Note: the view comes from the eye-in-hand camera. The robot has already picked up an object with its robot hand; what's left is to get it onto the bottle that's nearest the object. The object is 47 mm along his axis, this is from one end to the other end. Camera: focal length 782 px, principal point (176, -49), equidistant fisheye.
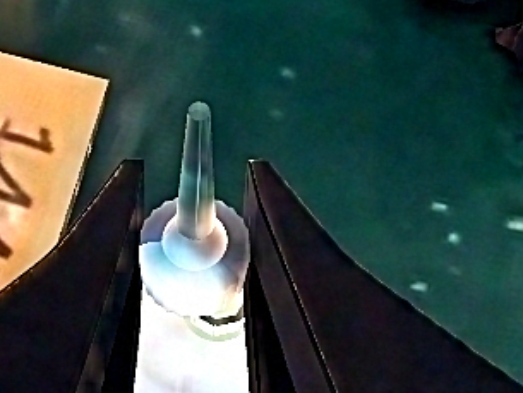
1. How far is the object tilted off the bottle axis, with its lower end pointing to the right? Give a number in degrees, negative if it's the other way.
0

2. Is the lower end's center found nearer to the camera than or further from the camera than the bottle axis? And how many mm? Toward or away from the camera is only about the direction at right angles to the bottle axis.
3.5 mm nearer

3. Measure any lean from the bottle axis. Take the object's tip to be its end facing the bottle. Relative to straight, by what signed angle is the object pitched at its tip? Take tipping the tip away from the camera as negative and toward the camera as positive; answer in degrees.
+2°
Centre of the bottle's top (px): (220, 294)
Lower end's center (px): (193, 268)
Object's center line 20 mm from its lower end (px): (195, 216)
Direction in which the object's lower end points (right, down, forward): [0.01, 0.68, 0.73]
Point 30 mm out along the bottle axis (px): (226, 239)
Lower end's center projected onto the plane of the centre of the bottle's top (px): (192, 311)
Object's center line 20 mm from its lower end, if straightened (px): (194, 220)
